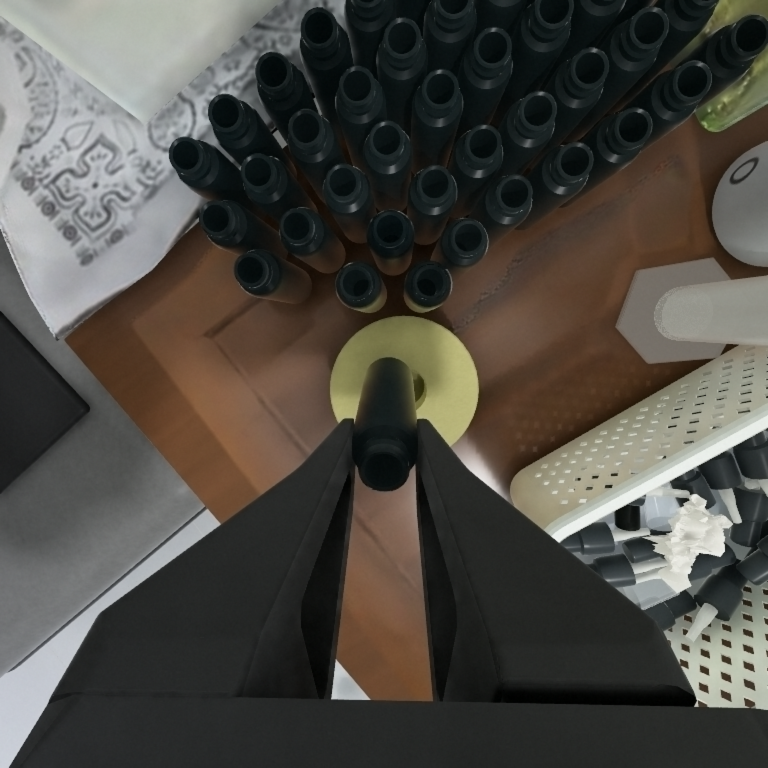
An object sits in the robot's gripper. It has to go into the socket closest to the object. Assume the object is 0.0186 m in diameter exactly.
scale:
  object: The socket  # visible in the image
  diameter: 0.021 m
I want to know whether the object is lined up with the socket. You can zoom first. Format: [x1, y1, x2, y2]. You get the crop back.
[290, 300, 480, 490]
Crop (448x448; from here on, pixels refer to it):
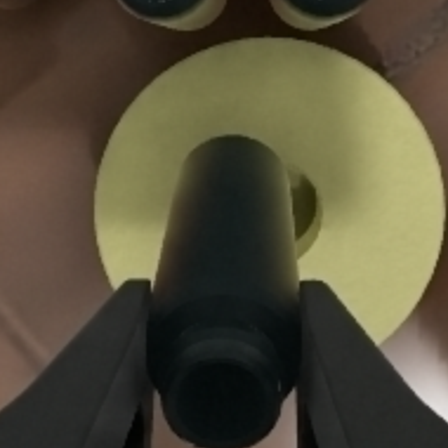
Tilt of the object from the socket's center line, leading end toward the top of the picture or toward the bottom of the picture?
up
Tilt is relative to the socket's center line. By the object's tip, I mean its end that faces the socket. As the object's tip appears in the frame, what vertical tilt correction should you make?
Tip tilted down
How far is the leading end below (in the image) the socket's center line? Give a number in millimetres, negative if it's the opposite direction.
-9.5
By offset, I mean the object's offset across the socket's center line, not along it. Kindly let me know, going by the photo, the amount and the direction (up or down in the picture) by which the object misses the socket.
Up, 9.5 mm
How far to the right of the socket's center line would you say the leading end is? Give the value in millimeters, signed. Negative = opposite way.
-6.1
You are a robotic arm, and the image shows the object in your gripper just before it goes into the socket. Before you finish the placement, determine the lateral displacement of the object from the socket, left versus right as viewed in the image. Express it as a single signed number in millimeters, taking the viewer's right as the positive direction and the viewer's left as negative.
-6.1 mm
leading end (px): x=232, y=187
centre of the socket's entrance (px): x=268, y=215
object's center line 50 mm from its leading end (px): x=224, y=338
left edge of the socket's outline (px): x=214, y=214
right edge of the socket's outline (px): x=322, y=215
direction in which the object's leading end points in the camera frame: [0.03, -0.36, 0.93]
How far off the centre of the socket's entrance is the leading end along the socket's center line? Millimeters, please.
Unclear from nearly end-on: about 23 to 42 mm. A side view would settle it.
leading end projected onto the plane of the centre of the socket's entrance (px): x=237, y=167
